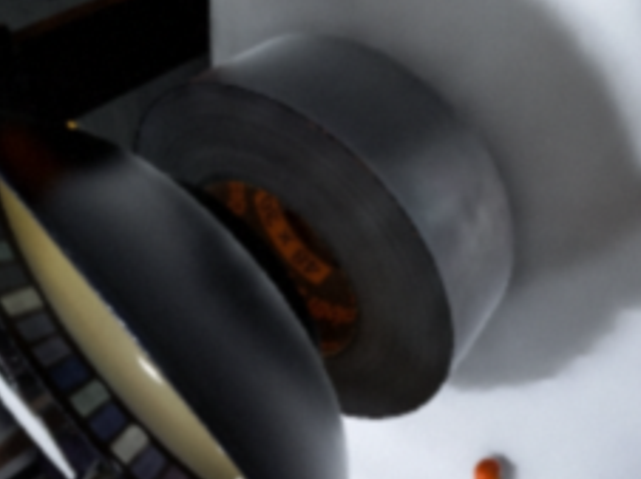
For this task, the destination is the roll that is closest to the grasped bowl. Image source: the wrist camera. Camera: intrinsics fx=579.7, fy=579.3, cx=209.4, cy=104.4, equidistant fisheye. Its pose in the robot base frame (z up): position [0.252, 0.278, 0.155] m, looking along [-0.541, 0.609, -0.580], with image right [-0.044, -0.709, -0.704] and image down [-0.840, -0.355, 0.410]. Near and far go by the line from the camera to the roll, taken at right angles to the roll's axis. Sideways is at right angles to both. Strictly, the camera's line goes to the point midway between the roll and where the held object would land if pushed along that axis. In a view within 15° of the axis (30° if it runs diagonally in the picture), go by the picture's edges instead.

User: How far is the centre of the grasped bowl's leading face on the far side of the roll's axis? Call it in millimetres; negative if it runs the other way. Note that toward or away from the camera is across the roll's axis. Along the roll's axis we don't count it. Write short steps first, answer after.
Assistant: Leading end at [215, 288], roll at [267, 273]
Gap along the axis ≈ 15.7 mm
Pushed straight on, it lands at [245, 264]
Its miss has a component of 10.7 px away from the camera
Scale that way ≈ 1.37 px/mm
Offset = 10.7 / 1.37 = 7.8 mm
Answer: 7.8
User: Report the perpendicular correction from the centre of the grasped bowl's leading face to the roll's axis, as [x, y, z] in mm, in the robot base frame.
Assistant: [3.0, -10.7, 0.0]
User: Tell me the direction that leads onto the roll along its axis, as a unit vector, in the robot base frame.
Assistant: [0.00, 0.00, -1.00]
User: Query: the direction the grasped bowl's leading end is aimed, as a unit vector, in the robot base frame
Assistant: [0.02, -0.01, -1.00]
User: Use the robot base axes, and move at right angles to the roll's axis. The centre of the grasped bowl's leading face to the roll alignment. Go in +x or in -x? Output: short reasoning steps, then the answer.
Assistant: Move down in the image ≈ 7.8 mm, along [-0.49, -0.87, 0.00]
Move away from the camera ≈ -7.8 mm, along [-0.87, 0.49, 0.00]
x: 7.8 × -0.49 + -7.8 × -0.87 = 3.0 mm
Answer: +x
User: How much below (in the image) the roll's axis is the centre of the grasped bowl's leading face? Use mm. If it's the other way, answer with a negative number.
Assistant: -7.8
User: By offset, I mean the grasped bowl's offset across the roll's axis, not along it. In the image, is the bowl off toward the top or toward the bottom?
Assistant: Top
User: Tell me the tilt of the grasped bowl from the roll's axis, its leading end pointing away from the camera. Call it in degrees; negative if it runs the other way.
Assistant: -1
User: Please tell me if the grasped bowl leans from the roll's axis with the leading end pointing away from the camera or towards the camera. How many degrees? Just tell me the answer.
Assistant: towards, 1°
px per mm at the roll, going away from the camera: 1.4
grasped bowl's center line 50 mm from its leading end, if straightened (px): [106, 373]
